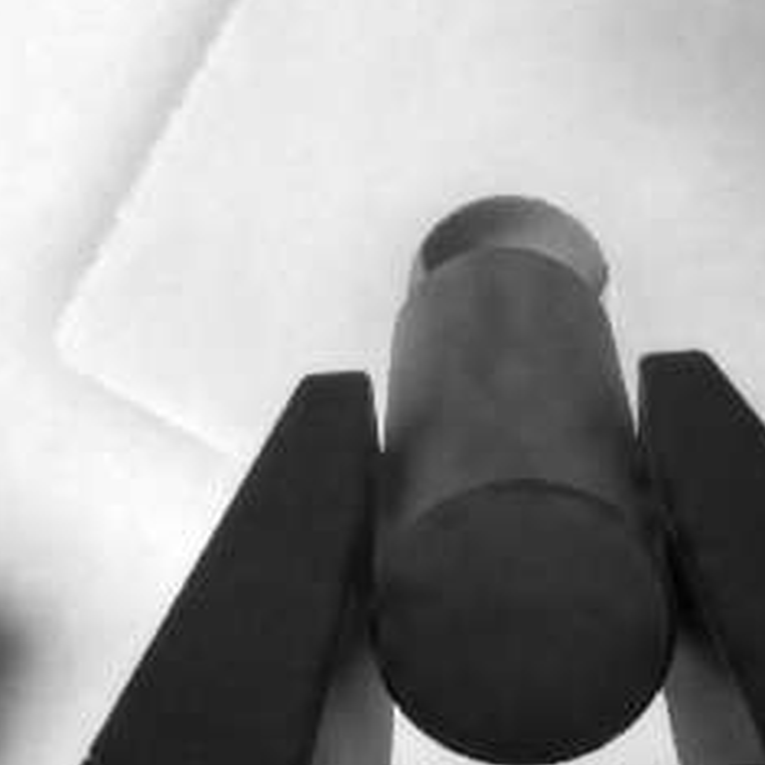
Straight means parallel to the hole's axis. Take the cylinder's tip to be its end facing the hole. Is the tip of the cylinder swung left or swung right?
It's swung left.
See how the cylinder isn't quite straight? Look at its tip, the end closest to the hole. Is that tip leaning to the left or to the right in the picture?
Left
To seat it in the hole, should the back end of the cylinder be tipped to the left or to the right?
left
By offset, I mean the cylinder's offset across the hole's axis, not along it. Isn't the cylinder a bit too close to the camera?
Yes
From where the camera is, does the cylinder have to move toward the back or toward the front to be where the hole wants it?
back
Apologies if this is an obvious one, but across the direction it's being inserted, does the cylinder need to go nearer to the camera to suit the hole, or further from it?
further
